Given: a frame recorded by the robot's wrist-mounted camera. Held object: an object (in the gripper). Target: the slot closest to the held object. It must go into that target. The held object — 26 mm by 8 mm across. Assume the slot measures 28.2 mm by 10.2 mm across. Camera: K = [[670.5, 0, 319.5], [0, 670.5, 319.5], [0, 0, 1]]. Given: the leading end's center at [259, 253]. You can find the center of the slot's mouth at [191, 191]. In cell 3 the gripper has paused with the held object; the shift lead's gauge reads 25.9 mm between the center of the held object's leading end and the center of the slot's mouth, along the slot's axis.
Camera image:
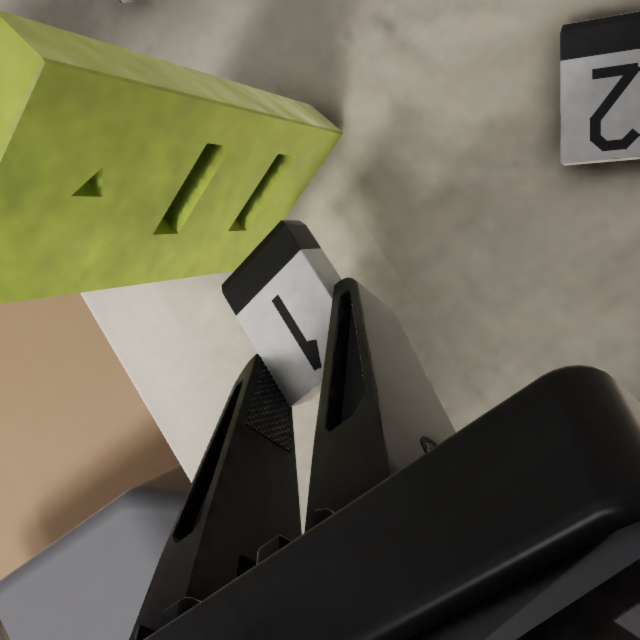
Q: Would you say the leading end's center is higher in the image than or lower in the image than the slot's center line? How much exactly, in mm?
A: 0.5 mm higher

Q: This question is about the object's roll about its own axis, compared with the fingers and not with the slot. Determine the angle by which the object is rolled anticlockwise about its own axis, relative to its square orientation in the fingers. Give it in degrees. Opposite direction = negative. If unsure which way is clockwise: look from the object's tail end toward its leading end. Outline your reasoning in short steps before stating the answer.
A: Across its leading end, its midline runs from [229, 285] to [291, 218]
Square in the fingers, that would run from [224, 285] to [295, 218]
So it's rolled about 7° anticlockwise
Final answer: 7

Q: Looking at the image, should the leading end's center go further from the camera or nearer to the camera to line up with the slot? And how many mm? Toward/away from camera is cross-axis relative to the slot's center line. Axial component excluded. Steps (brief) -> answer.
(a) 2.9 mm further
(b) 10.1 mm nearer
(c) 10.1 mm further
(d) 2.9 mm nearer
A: Leading end at [259, 253], slot at [191, 191]
Gap along the axis ≈ 25.9 mm
Pushed straight in, it lands at [188, 185]
Its miss has a component of 6.0 px nearer to the camera
Scale that way ≈ 2.04 px/mm
Offset = 6.0 / 2.04 = 2.9 mm
Final answer: a

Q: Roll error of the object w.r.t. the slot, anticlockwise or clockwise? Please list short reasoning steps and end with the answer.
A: Across its leading end, its midline runs from [229, 285] to [291, 218]
Matched to the slot, that would run from [225, 285] to [294, 218]
So it's rolled about 6° anticlockwise
Final answer: anticlockwise

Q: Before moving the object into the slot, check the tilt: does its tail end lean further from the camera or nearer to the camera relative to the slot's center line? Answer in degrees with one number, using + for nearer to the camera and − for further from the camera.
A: 2

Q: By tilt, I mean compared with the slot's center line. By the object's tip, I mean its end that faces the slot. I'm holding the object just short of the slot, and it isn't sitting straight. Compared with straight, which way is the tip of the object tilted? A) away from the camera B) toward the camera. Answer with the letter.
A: A

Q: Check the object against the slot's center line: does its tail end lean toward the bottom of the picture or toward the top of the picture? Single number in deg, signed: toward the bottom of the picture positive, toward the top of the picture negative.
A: 13

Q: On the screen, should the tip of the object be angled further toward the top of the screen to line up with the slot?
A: No

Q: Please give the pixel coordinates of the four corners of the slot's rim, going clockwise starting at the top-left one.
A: [207, 143], [231, 146], [177, 233], [152, 234]

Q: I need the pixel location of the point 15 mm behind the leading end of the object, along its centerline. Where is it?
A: [290, 303]

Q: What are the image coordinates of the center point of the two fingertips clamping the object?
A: [310, 333]

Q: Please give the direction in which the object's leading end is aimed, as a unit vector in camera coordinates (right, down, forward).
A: [-0.52, -0.82, 0.26]

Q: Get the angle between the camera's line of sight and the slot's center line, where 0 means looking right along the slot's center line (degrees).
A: 61

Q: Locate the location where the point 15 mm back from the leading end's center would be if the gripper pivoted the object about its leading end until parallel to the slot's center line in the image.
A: [302, 294]

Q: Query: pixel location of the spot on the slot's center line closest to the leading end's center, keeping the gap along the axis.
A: [260, 257]

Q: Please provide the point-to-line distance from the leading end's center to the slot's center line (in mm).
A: 3.0
